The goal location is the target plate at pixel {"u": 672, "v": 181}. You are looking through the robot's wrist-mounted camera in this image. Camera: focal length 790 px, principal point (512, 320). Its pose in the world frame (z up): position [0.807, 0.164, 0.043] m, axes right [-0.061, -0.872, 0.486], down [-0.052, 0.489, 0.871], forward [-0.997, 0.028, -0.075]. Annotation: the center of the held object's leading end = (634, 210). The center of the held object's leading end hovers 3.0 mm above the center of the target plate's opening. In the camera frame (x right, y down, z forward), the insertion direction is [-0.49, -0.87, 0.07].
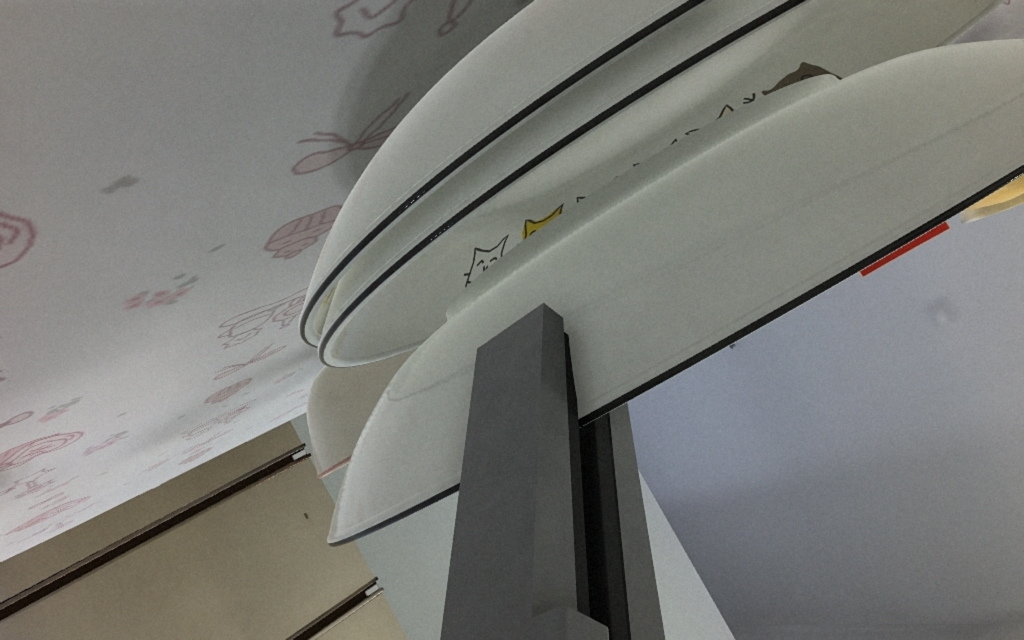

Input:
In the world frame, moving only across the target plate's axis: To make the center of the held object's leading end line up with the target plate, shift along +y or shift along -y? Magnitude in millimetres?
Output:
14 mm -y

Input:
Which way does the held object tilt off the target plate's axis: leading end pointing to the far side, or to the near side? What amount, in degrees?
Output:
0 degrees

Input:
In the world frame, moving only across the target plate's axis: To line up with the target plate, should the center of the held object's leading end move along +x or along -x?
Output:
-x

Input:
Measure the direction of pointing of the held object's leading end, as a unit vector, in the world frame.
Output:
[-0.01, 0.02, -1.00]

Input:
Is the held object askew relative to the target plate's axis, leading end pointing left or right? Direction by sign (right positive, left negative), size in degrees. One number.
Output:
-1

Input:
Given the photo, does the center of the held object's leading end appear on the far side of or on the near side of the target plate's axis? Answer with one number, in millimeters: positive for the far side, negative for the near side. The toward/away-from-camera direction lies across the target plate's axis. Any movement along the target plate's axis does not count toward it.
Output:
-13

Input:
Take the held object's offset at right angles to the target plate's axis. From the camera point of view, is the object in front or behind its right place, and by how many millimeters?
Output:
In front, 13 mm

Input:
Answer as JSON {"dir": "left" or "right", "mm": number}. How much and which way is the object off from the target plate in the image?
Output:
{"dir": "left", "mm": 12}

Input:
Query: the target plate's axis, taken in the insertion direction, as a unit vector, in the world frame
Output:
[0.00, 0.00, -1.00]
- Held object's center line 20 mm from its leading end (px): (675, 278)
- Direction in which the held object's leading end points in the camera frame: [-0.50, -0.86, 0.09]
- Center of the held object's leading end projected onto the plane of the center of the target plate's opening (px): (628, 200)
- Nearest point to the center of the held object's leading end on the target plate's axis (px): (678, 191)
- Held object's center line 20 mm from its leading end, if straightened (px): (674, 279)
